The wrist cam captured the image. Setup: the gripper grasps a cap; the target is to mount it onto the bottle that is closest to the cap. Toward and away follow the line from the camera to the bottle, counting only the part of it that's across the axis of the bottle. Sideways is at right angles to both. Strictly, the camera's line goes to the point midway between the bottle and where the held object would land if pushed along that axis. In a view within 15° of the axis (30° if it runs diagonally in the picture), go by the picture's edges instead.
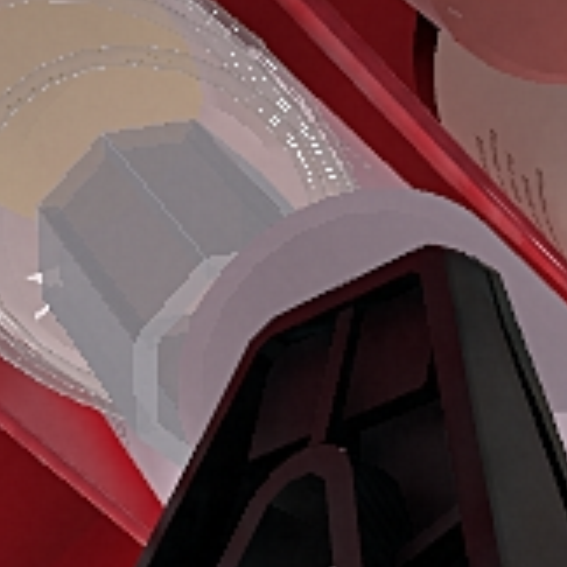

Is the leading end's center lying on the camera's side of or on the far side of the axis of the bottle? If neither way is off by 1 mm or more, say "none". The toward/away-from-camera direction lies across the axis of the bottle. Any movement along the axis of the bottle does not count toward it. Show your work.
Leading end at (353, 355), bottle at (257, 365)
Gap along the axis ≈ 9.7 mm
Pushed straight on, it lands at (290, 284)
Its miss has a component of 41.8 px towards the camera
Scale that way ≈ 13.87 px/mm
Offset = 41.8 / 13.87 = 3.0 mm
Final answer: camera's side
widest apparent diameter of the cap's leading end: 374 px
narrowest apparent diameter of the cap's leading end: 294 px
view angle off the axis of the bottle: 34 degrees
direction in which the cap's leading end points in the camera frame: [-0.38, -0.44, 0.81]
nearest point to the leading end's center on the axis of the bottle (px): (317, 441)
